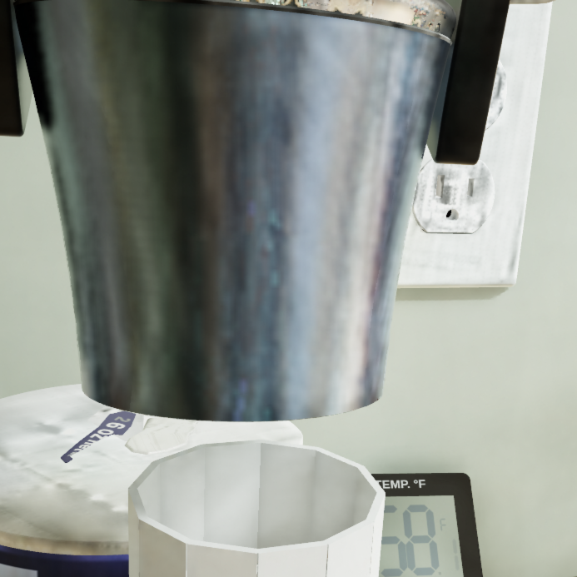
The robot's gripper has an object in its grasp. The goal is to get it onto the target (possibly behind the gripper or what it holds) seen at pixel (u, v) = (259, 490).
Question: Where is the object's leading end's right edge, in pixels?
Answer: (383, 389)

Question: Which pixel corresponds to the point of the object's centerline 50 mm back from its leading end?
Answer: (241, 66)

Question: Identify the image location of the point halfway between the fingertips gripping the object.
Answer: (236, 158)

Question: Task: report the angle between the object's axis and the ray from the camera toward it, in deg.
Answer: 78 degrees

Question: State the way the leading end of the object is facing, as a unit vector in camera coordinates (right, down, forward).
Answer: [-0.06, 0.97, 0.22]

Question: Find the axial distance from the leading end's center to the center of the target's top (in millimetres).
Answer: 17.5 mm

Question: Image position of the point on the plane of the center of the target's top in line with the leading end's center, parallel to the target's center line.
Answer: (234, 483)

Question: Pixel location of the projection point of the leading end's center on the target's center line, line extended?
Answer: (263, 393)

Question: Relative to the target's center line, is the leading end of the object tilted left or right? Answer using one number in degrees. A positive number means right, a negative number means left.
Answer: 1

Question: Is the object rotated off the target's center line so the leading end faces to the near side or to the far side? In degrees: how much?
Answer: Near side, 9 degrees

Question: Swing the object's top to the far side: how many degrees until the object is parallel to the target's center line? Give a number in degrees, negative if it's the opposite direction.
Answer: -9

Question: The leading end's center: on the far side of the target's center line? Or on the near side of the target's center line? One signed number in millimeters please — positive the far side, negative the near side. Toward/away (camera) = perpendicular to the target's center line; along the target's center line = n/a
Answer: 2.4

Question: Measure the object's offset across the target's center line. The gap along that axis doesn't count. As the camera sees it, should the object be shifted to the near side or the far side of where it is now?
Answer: the near side
